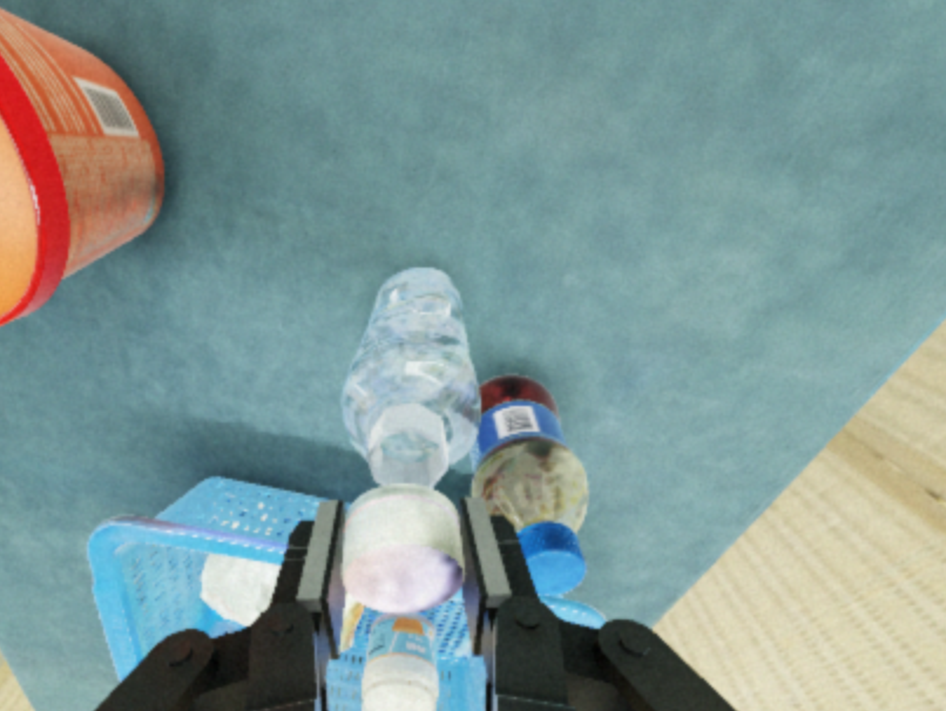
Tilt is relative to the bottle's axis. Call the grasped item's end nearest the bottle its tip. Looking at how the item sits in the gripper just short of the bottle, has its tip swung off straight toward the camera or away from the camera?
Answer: Its tip has swung 7° toward the camera.
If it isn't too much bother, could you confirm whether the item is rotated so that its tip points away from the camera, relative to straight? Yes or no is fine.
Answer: No
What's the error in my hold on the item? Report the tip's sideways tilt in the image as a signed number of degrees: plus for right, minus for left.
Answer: -5°
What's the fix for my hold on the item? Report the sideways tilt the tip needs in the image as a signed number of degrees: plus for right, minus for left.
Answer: 5°
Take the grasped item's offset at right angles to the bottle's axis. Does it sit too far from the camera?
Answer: Yes.
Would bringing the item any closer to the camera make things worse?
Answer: No
